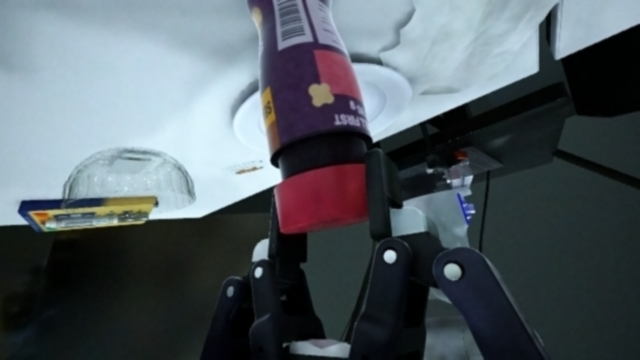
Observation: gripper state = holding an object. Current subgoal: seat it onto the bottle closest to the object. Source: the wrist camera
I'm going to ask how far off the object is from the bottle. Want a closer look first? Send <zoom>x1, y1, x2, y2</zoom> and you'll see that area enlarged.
<zoom>240, 80, 420, 260</zoom>
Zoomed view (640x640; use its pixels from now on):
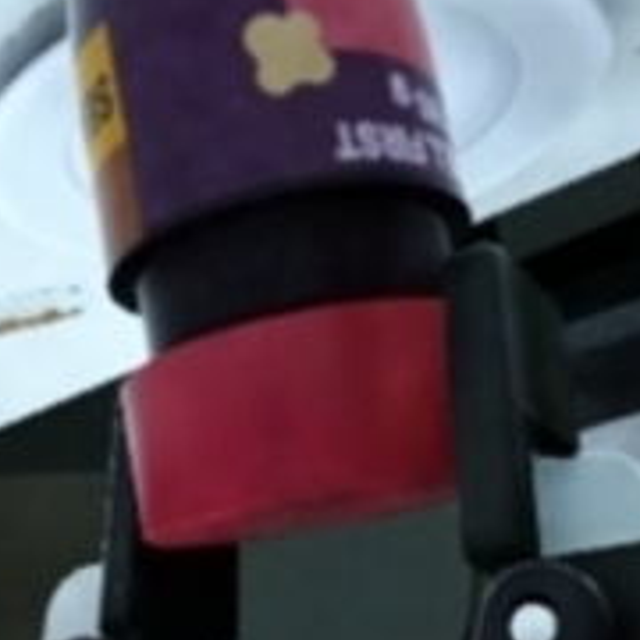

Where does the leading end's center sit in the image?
(308,362)

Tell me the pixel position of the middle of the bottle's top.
(307,343)

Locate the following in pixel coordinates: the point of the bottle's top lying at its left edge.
(151,376)

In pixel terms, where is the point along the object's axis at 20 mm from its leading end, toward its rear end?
(337,511)

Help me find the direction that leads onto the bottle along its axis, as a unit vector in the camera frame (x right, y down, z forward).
[-0.19, -0.95, 0.24]

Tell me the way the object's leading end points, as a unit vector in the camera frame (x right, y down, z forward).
[-0.18, -0.95, 0.24]

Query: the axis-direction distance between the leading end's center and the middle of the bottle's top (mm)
2.4 mm

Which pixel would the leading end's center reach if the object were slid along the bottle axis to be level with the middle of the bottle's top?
(305,345)

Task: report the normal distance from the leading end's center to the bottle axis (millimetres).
0.5 mm
